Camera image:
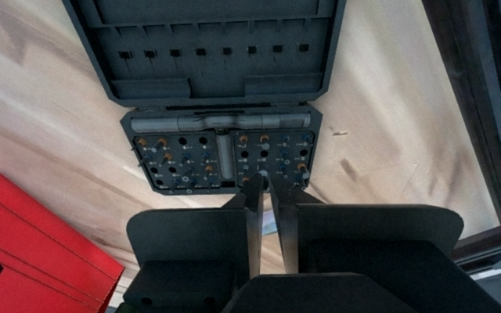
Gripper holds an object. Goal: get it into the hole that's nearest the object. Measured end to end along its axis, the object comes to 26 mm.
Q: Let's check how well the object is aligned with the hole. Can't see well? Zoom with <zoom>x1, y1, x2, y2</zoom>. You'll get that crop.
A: <zoom>200, 100, 300, 200</zoom>
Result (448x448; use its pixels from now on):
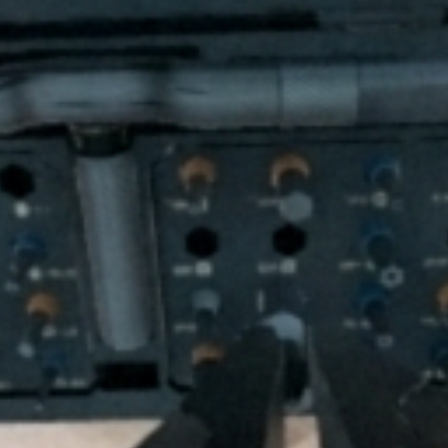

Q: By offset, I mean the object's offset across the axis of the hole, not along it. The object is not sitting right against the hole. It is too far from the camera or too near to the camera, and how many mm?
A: Too near to the camera, by 4.6 mm.

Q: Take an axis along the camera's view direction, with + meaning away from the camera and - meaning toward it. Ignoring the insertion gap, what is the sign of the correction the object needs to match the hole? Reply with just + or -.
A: +

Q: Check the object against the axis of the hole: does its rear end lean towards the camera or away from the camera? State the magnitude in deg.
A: 4.2° away

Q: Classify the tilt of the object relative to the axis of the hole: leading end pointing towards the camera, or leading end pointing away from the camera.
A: Towards

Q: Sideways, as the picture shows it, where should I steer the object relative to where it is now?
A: Further right

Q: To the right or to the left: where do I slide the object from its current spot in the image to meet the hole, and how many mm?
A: To the right, 3.3 mm
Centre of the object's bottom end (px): [278, 291]
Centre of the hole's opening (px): [289, 240]
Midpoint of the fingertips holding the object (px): [286, 364]
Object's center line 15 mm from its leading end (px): [286, 351]
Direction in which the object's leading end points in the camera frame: [-0.02, -0.57, 0.82]
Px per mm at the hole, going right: 4.9
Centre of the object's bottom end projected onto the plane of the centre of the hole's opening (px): [270, 223]
